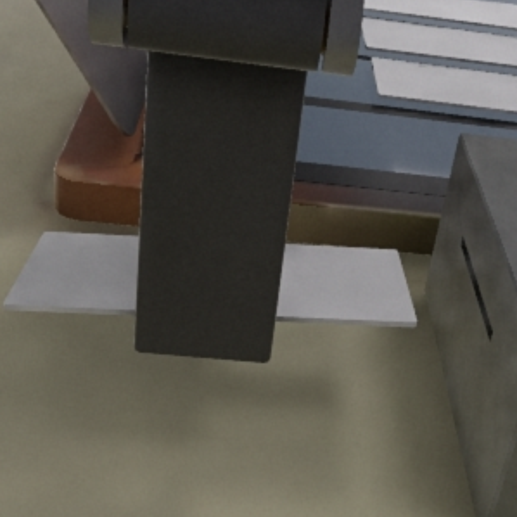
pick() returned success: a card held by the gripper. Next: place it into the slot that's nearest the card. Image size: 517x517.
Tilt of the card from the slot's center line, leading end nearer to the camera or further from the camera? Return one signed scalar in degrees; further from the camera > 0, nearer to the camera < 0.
-2
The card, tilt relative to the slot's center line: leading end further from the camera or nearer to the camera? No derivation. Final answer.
nearer
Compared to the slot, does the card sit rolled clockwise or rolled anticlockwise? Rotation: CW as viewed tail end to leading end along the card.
anticlockwise
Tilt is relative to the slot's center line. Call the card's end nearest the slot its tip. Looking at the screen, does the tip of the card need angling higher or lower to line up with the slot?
Lower
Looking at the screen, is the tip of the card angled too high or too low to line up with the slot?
Too high
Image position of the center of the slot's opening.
(475, 284)
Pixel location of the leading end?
(406, 285)
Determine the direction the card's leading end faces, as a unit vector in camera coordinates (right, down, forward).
[0.99, 0.05, 0.12]
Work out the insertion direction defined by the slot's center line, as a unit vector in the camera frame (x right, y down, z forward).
[0.98, 0.09, 0.16]
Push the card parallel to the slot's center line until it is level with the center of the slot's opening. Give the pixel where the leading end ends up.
(473, 291)
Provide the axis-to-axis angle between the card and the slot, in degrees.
3 degrees
